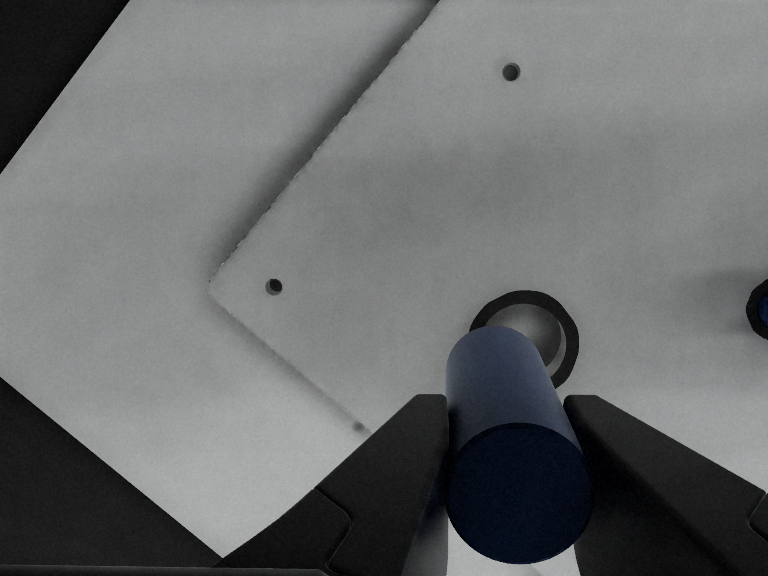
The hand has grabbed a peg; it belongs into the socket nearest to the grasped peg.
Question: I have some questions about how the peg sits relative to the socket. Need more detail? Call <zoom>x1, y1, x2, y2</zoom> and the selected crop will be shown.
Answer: <zoom>330, 240, 630, 540</zoom>
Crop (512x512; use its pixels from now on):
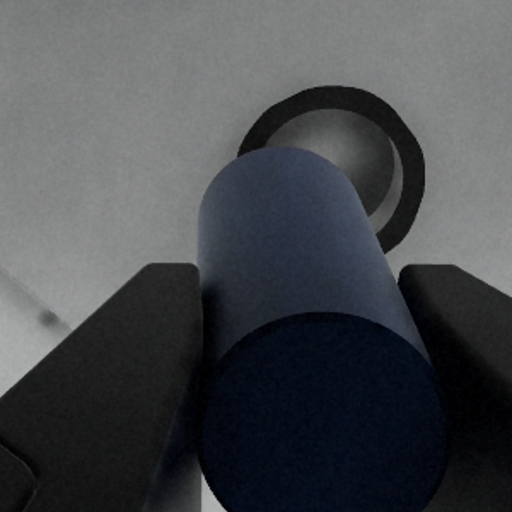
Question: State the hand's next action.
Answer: Move the peg 7.4 mm right and 2.2 mm toward the bottom of the picture. Then guide it straight in.
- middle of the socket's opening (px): (329, 181)
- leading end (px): (280, 226)
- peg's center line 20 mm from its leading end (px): (293, 288)
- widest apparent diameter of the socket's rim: 150 px
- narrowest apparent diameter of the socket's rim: 144 px
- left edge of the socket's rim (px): (253, 180)
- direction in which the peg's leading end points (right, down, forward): [0.08, -0.16, 0.98]
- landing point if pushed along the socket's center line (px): (264, 161)
